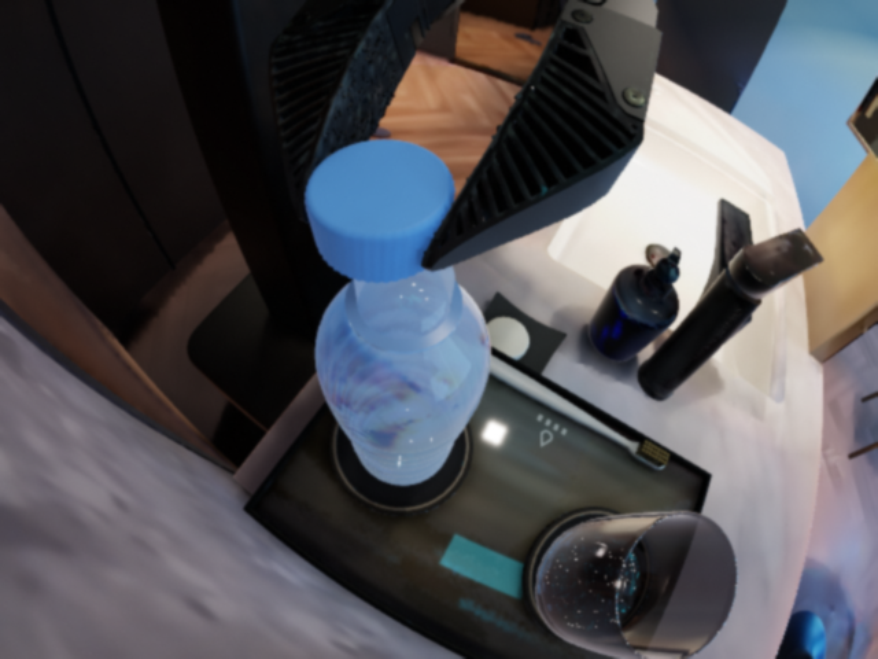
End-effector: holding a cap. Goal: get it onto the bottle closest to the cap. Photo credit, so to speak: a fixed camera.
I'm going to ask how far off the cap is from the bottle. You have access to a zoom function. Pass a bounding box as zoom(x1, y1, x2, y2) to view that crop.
zoom(210, 160, 460, 410)
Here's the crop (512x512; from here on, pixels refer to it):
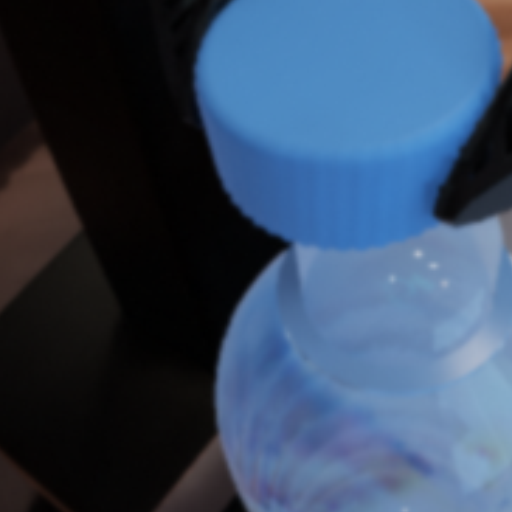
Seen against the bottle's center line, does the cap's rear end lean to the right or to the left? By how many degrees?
Left, 2°
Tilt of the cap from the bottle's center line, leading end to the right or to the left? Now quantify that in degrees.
Right, 2°
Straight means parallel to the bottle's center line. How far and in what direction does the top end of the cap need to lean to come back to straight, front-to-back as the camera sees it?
4° away from the camera
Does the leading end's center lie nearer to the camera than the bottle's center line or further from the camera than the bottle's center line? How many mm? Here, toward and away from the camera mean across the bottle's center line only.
Further, 3 mm
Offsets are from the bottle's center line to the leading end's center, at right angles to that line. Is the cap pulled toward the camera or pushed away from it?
pushed
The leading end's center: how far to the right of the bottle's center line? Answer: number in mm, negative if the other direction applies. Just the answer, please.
-5
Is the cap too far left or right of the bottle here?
left
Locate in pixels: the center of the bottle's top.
(398,234)
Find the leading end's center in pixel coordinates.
(353,135)
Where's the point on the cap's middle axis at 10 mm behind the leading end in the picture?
(348,70)
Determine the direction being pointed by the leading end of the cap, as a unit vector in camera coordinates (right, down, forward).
[-0.06, 0.45, 0.89]
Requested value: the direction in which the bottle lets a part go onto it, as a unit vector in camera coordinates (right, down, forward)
[-0.08, 0.51, 0.86]
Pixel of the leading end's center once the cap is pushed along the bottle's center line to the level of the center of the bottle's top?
(356,219)
